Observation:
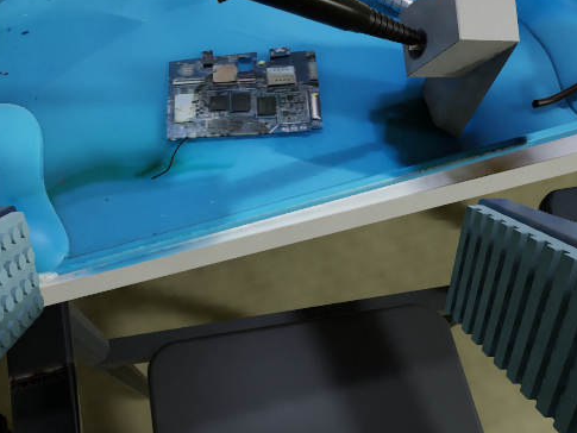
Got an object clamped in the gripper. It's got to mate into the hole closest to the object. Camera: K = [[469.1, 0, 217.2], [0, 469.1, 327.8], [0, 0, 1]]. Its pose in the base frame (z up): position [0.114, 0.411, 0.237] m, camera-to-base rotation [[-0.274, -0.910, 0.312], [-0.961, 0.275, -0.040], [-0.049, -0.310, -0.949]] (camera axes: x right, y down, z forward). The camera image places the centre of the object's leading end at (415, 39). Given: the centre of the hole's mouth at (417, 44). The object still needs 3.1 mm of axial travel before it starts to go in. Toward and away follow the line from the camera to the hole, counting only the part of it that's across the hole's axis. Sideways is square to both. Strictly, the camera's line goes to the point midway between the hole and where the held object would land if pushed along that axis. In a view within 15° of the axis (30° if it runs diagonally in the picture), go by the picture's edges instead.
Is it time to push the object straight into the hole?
Not yet. Swing the object's back end 11° down in the image and 7° away from the camera, pivoting on its leading end. Shift the object 2.3 mm down in the image and 1.3 mm away from the camera. Then guide it straight in.
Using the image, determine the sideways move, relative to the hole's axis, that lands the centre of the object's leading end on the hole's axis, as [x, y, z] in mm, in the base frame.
[-0.3, 0.8, -2.5]
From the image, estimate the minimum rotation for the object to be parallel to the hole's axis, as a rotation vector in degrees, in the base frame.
[-13, 0, 1]
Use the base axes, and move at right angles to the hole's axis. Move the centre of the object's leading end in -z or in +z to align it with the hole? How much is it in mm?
2.5 mm -z
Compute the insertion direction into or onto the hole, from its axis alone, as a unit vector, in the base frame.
[0.00, -0.96, -0.29]
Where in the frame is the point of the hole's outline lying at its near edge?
(425, 45)
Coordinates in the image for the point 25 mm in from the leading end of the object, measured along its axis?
(378, 25)
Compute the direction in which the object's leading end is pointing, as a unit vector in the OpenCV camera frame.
[0.87, -0.06, 0.50]
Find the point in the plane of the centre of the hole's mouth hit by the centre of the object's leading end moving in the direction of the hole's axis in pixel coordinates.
(420, 39)
